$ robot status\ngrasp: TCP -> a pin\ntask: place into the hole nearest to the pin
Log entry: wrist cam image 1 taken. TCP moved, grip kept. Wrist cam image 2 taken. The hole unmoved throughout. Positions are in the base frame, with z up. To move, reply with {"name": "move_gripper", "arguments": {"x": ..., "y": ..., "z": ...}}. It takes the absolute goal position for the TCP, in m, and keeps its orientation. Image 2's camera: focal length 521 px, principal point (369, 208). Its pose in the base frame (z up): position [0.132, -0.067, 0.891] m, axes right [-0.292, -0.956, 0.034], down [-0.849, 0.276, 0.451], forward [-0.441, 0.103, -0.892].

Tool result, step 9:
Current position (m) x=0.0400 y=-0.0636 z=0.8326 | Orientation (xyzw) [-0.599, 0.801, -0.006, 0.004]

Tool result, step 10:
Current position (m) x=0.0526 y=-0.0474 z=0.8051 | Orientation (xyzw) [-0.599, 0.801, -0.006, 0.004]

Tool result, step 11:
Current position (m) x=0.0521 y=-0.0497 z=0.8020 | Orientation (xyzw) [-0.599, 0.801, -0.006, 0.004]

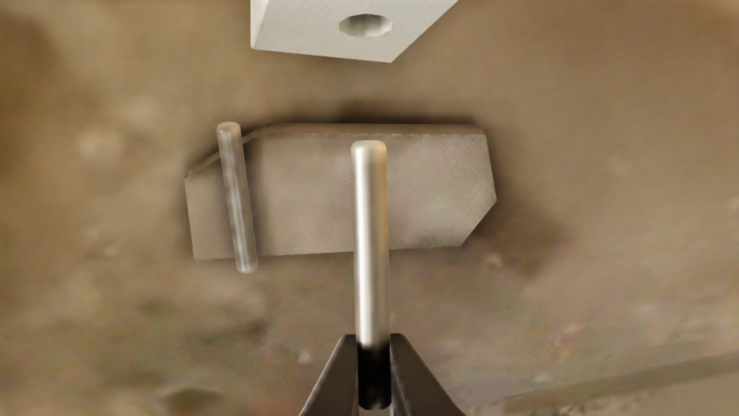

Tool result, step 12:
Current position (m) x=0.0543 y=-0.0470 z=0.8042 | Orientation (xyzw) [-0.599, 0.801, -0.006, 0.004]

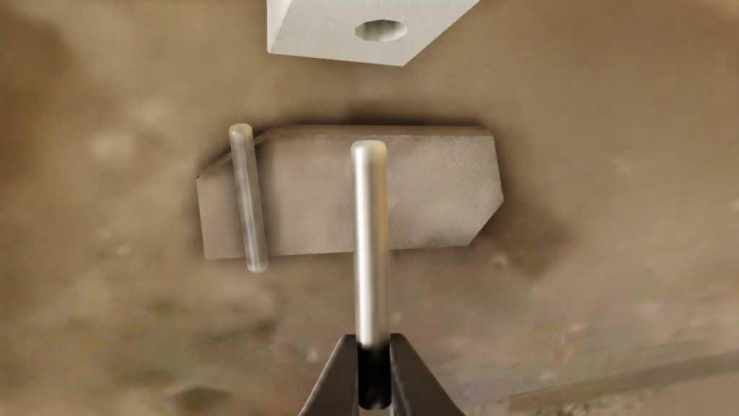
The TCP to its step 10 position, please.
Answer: {"name": "move_gripper", "arguments": {"x": 0.0526, "y": -0.0474, "z": 0.8051}}
